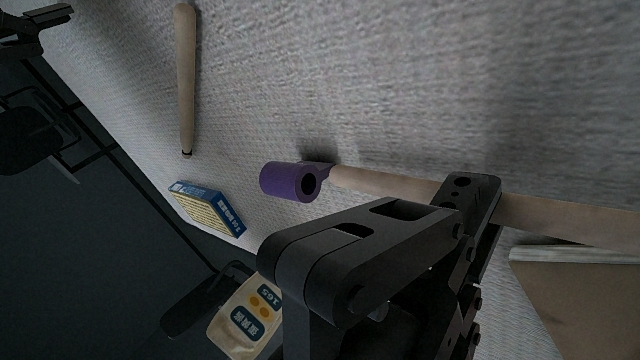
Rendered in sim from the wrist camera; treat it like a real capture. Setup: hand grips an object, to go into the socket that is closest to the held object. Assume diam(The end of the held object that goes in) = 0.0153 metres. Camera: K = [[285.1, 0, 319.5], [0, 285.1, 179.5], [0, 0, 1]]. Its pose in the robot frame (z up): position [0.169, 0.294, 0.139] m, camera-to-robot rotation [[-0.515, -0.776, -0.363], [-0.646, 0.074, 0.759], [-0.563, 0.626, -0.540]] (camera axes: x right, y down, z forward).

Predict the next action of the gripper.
Swing the object's back end 3° toward the top of the picture and 4° to the far side, pivoting on its leading end. Shift the object 9.4 mm toward the bottom of the picture and 2.5 mm to the near side. Then guide it straight in.
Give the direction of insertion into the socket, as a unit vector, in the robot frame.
[0.23, 0.97, 0.00]
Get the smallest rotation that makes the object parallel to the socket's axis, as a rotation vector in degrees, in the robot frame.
[5, -1, -1]
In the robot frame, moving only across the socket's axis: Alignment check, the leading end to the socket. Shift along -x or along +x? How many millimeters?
-x, 4.8 mm
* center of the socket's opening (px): (308, 184)
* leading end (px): (333, 174)
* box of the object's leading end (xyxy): [327, 165, 340, 183]
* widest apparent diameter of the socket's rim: 22 px
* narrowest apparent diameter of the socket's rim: 15 px
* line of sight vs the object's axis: 47°
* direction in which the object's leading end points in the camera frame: [-0.69, -0.15, 0.71]
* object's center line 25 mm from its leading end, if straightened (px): (364, 177)
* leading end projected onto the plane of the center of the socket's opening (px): (312, 171)
